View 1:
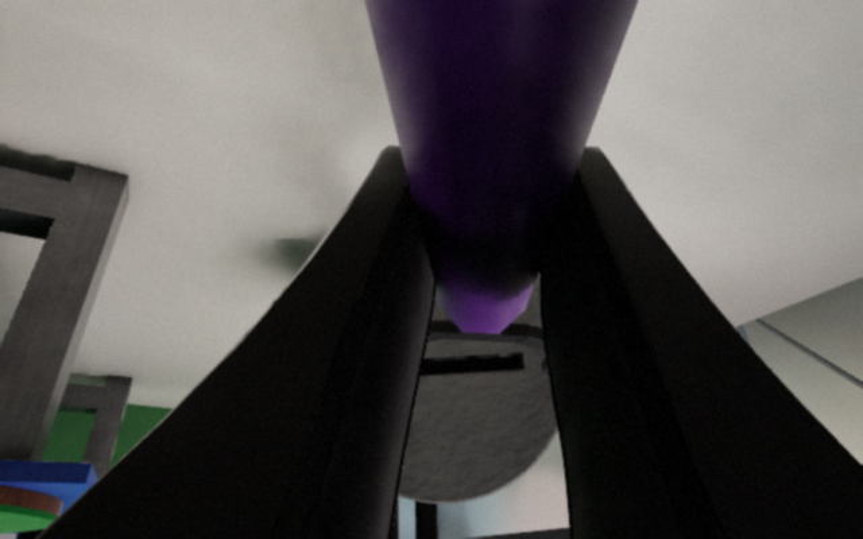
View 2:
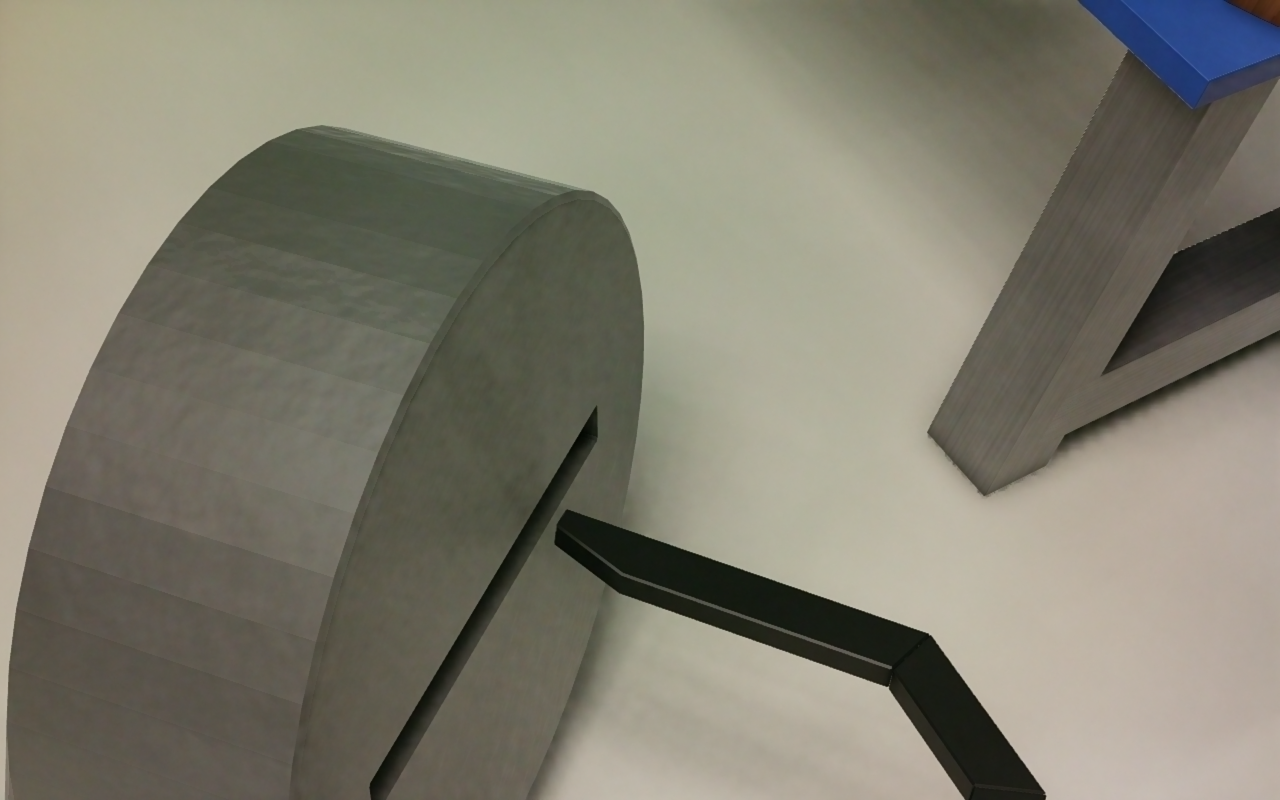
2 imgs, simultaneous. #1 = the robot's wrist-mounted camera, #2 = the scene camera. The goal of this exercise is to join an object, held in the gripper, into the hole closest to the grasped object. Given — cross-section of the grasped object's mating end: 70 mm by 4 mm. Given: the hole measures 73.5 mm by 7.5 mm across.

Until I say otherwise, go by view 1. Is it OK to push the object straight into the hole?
No. Tilt the object's rear end 3.8° down in the image, pivoting on its leading end. Roll it 6.4° counterclockwise, as seen from its rear end. Shift the object 16.3 mm left and 1.3 mm up in the image. Then slide it straight in.
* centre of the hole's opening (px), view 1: [440, 365]
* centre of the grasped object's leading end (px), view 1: [477, 368]
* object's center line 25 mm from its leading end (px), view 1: [478, 357]
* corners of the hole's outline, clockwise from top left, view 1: [359, 362], [522, 352], [524, 369], [359, 379]
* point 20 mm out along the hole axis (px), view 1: [438, 361]
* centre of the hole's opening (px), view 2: [494, 596]
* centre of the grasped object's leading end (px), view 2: [462, 679]
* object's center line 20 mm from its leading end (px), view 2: [604, 731]
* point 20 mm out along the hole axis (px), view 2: [630, 638]
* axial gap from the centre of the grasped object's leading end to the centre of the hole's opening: 3.0 mm
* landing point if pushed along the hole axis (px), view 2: [441, 672]
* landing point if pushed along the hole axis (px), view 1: [477, 368]
